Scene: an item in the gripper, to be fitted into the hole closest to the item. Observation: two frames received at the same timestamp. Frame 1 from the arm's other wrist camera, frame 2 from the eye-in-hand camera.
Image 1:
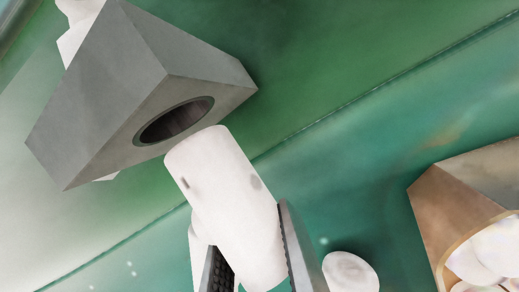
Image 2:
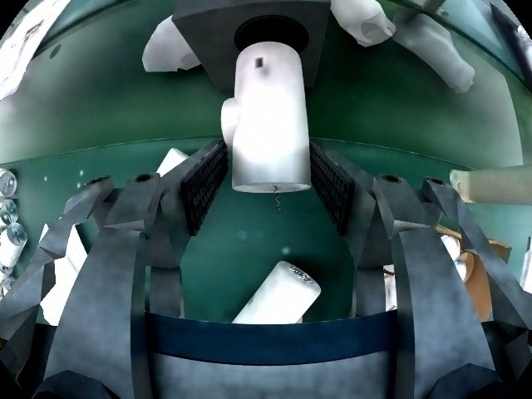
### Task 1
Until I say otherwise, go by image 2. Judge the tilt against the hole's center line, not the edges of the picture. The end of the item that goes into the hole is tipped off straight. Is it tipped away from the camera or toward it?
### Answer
away
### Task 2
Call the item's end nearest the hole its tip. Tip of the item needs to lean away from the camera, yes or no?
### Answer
No
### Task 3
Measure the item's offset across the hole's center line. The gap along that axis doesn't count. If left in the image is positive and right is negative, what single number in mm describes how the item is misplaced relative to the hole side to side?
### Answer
+2.4 mm
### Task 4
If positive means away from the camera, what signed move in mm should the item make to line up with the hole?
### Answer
-6.7 mm
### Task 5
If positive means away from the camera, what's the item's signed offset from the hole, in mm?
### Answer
+6.7 mm
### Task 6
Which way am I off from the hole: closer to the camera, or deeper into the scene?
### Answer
Deeper into the scene.
